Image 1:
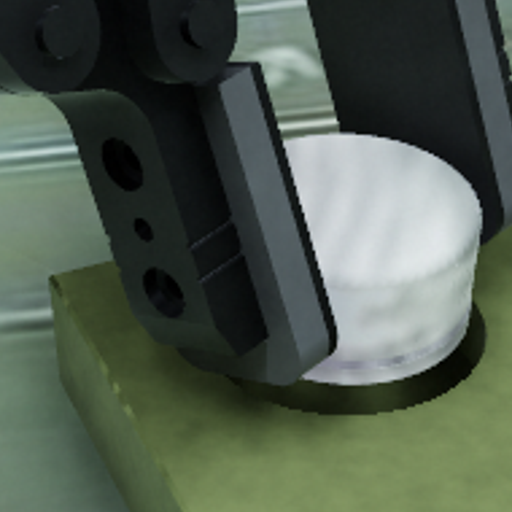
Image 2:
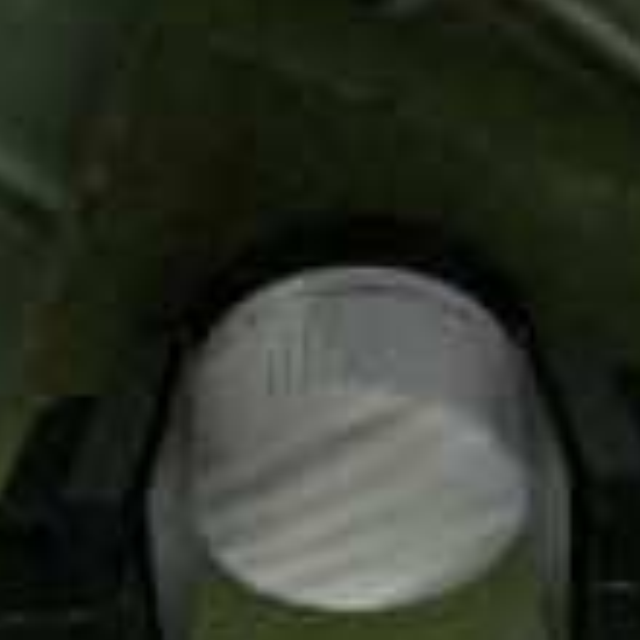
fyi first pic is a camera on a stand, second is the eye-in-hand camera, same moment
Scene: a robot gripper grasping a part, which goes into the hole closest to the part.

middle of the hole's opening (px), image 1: x=342, y=328
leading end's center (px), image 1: x=341, y=303
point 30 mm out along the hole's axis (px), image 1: x=343, y=122
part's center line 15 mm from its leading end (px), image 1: x=348, y=206
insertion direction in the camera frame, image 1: [0.11, 0.84, 0.54]
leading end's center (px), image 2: x=356, y=387
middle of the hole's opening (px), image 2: x=356, y=362
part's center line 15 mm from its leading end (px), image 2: x=361, y=503
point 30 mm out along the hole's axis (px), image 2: x=369, y=582
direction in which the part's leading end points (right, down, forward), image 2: [-0.03, -0.58, 0.81]
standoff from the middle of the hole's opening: 4.0 mm
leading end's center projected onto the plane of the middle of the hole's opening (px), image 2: x=355, y=361
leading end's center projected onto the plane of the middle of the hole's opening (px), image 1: x=341, y=328
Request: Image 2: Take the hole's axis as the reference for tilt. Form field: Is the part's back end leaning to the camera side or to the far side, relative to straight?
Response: The back end leans 5° to the far side.
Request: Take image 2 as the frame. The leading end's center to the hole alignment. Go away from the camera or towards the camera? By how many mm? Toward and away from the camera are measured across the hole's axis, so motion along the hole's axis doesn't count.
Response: away, 0.2 mm
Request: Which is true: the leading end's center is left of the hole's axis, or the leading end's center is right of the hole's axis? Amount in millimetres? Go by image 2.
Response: left, 0.2 mm
